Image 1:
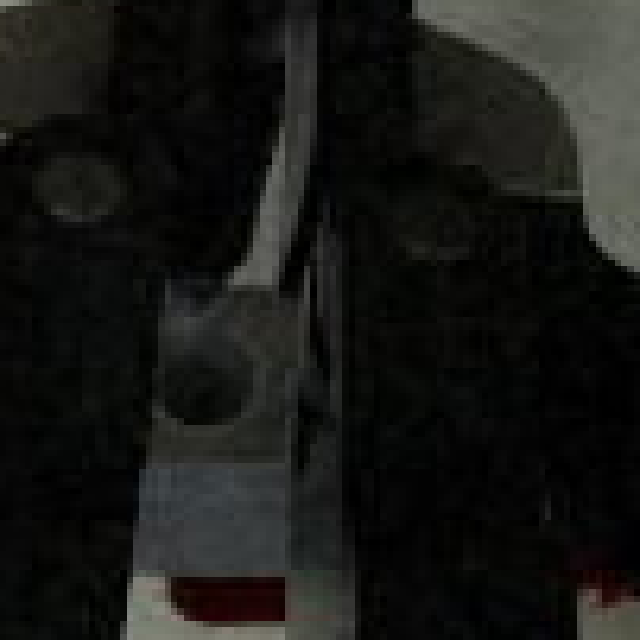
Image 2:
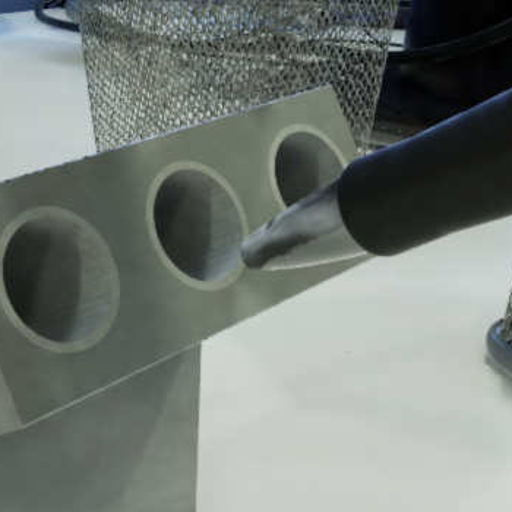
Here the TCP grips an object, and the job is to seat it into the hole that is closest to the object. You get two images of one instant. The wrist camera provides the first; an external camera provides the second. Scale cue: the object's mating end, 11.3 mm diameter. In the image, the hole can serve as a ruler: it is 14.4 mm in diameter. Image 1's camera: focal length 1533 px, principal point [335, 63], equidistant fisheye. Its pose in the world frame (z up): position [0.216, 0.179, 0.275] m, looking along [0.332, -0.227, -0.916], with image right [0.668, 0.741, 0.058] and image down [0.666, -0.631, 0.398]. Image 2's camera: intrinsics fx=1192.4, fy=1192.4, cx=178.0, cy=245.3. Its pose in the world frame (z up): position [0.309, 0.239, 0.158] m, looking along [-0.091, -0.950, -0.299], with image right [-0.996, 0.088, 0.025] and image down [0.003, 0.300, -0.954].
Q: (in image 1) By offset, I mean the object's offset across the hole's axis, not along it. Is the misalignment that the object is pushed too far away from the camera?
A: Yes
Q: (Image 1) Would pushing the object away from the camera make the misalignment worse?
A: Yes
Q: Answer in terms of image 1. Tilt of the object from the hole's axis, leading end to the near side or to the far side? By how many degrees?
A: Far side, 0.6°
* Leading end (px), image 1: [191, 315]
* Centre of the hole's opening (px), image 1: [201, 374]
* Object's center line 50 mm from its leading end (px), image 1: [230, 75]
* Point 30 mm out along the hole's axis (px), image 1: [223, 253]
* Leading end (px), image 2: [253, 254]
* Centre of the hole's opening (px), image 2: [199, 224]
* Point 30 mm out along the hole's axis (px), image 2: [383, 148]
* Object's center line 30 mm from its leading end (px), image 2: [450, 178]
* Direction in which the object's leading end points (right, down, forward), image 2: [-0.63, 0.26, 0.73]
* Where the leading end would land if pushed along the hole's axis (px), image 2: [224, 264]
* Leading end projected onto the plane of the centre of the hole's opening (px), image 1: [188, 334]
